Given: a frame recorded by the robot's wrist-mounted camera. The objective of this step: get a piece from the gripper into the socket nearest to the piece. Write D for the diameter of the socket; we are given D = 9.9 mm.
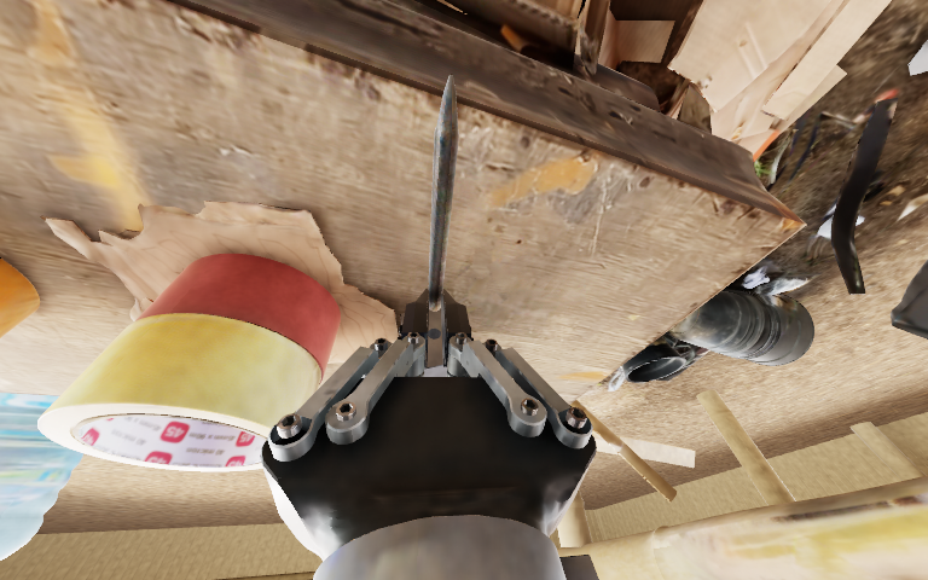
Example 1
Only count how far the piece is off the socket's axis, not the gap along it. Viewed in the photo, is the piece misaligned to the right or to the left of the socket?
Left

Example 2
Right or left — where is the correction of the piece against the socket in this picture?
Right

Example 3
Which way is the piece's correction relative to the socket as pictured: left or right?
Right

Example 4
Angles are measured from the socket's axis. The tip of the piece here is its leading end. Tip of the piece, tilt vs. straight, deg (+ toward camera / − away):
-8°
